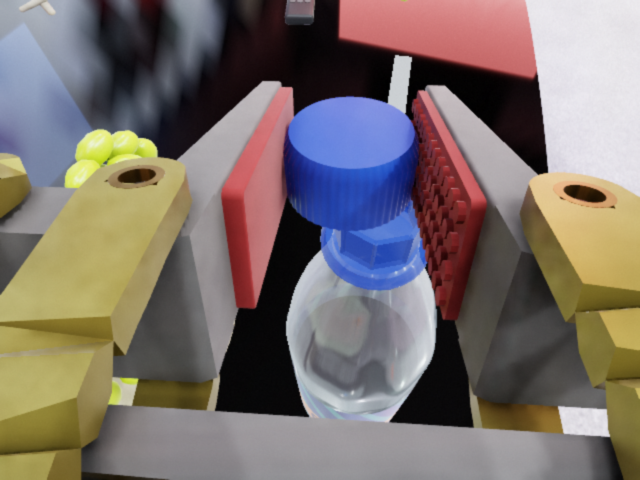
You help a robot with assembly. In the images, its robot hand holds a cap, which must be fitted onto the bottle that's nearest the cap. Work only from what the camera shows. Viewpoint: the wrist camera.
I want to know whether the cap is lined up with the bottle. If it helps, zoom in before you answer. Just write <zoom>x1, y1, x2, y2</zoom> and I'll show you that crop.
<zoom>220, 60, 520, 360</zoom>
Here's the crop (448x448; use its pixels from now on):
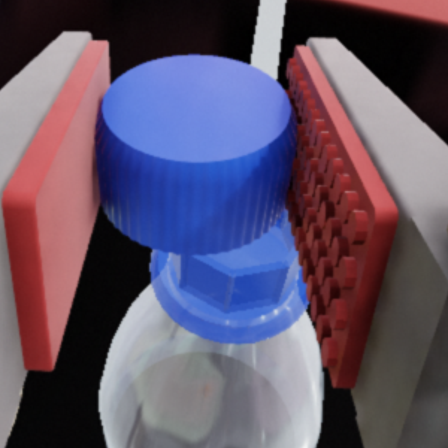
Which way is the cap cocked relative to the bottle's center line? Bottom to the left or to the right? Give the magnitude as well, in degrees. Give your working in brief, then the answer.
Bottom at (192, 188)
10 mm back along its center line: (194, 137)
If it were straight, that would be at (194, 145)
The difference has a component of 1.8 px to the left
At about 6.65 px/mm, that's 1.8 / 6.65 = 0.3 mm
Its tail end leans asin(0.3 / 10) = 2° that way, so its bottom points to the right
Answer: right, 2 degrees
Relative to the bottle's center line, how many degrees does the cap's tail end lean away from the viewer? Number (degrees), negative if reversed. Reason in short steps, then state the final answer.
If it were straight, the cap would be seen about 40° from end-on
It's seen about 49° from end-on
Its tail end leans 49 - 40 = 9° away from the viewer, so its bottom points toward the viewer
Answer: 9
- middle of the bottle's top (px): (241, 215)
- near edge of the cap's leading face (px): (180, 255)
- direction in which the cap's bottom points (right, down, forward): [0.02, 0.67, 0.74]
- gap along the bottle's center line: 6.8 mm
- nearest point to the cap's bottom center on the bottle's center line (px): (245, 190)
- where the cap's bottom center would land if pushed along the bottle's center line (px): (190, 213)
